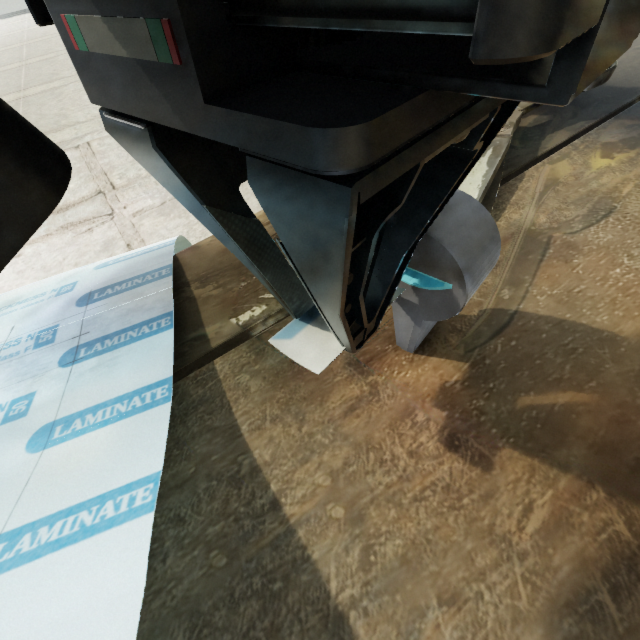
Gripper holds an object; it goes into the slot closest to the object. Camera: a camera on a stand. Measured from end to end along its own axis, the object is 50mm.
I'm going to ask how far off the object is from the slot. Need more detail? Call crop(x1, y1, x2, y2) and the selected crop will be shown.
crop(310, 180, 550, 420)
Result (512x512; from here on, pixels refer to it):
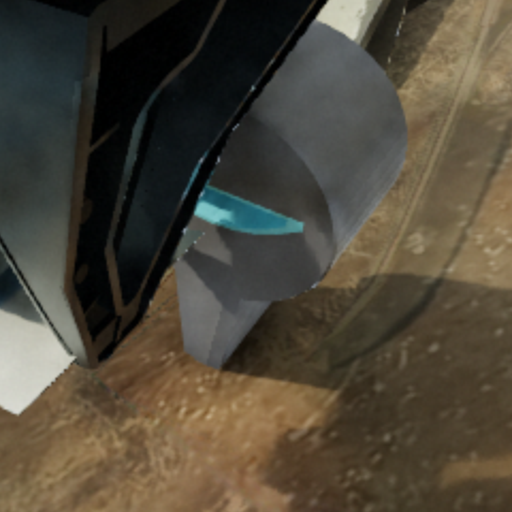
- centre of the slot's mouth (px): (211, 205)
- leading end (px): (150, 212)
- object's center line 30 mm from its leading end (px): (46, 305)
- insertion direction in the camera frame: [0.63, -0.64, 0.44]
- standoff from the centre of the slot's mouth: 4.6 mm
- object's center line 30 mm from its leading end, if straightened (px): (48, 319)
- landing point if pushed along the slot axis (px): (164, 198)

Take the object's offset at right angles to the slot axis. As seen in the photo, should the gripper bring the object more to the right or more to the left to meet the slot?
It should bring it more to the right.

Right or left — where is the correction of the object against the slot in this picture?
Right

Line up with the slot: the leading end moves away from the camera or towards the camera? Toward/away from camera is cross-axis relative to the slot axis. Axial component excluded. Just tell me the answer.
towards

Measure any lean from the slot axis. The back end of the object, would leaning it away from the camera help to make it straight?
Yes

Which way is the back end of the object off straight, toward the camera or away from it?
Toward the camera, by 5°.
